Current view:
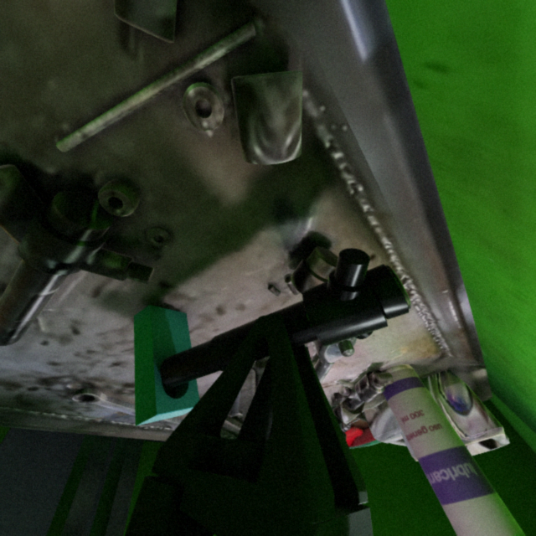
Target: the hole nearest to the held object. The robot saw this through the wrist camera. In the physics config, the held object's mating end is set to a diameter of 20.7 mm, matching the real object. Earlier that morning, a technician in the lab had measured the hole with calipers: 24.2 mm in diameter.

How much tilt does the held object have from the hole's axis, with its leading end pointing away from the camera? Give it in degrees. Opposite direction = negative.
1
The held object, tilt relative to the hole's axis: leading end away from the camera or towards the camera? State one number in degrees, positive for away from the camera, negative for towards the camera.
1
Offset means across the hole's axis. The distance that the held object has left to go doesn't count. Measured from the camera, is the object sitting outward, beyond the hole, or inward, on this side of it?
Inward
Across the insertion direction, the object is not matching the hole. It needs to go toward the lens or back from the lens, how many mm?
Back from the lens, 2.4 mm.
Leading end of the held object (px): (171, 371)
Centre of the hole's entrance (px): (175, 380)
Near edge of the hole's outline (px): (163, 388)
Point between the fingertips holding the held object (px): (280, 325)
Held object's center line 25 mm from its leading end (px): (197, 361)
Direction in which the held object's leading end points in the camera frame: [-0.86, 0.41, 0.31]
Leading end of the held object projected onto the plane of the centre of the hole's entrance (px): (169, 372)
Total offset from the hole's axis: 7.7 mm
